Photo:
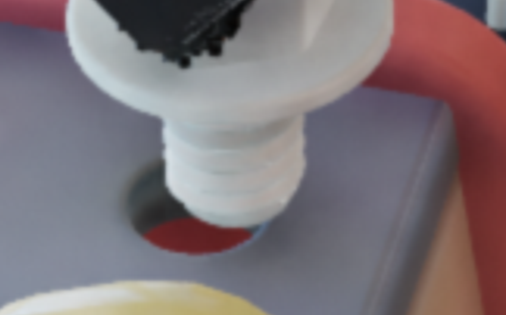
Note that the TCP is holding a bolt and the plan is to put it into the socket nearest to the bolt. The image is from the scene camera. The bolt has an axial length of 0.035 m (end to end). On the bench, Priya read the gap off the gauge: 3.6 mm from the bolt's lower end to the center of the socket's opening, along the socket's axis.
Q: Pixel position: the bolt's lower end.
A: [236, 188]

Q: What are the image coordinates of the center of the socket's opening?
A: [197, 204]

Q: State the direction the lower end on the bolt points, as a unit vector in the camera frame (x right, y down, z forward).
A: [0.09, 0.80, 0.59]

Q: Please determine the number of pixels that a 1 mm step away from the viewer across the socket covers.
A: 6.0

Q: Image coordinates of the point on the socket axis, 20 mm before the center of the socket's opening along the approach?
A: [192, 65]

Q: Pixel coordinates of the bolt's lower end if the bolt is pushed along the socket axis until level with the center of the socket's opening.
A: [236, 212]

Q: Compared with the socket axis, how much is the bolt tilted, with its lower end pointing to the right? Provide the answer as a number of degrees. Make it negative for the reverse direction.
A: 1

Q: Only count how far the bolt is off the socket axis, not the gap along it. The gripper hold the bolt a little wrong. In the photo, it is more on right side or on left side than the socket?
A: Right side

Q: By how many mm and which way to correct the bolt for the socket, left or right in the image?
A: 4.4 mm left

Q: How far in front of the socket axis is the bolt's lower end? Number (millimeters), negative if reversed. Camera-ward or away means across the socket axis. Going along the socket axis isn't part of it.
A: 1.5

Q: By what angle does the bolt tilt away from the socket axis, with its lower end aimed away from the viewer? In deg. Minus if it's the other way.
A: -1
